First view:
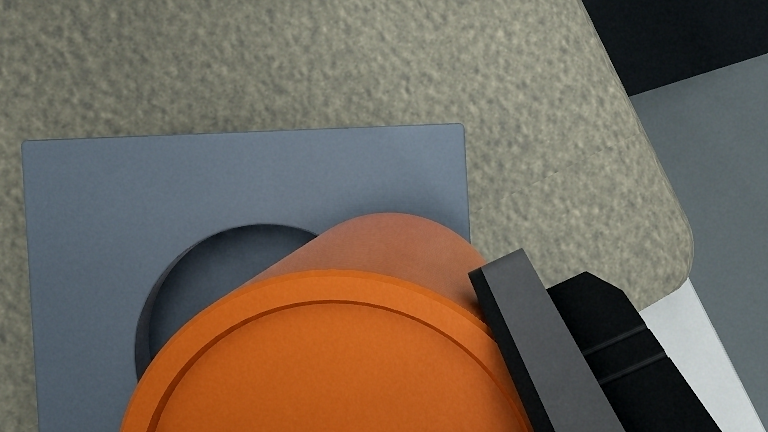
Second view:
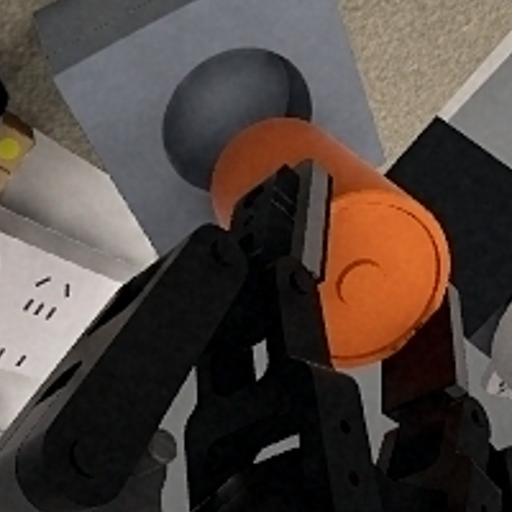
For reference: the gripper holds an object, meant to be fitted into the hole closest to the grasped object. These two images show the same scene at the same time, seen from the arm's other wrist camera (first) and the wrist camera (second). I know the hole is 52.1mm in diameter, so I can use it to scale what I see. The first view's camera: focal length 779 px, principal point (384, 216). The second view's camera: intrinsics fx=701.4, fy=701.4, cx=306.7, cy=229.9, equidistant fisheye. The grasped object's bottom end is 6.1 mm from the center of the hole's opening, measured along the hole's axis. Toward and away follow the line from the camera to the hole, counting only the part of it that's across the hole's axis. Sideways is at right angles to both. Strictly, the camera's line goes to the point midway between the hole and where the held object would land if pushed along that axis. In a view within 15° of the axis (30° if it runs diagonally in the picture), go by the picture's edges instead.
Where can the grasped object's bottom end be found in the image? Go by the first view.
(390, 328)

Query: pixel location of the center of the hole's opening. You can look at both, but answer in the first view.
(264, 349)

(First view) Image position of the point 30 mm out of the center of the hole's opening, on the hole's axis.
(266, 379)

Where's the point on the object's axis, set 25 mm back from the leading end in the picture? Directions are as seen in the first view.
(380, 360)

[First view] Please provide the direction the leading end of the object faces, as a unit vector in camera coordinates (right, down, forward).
[0.08, -0.08, 0.99]

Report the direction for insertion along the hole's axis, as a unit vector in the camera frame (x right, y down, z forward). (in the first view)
[-0.16, 0.00, 0.99]

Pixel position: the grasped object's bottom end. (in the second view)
(279, 185)

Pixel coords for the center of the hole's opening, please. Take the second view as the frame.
(239, 123)

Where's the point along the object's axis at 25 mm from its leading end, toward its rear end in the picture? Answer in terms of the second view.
(299, 209)

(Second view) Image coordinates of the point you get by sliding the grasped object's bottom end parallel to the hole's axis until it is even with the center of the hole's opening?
(273, 177)

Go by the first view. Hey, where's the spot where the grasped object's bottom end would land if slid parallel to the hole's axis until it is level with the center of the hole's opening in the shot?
(385, 324)

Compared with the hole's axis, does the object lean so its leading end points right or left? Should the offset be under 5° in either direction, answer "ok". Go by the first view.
Right

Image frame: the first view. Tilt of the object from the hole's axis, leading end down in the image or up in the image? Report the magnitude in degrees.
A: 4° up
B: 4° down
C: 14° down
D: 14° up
A

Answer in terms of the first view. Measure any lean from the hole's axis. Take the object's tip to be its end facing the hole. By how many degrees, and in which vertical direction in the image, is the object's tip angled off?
4° up

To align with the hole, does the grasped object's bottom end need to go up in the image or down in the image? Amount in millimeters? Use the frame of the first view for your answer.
4.6 mm down

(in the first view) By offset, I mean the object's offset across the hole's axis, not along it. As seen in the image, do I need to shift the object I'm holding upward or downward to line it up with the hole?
downward
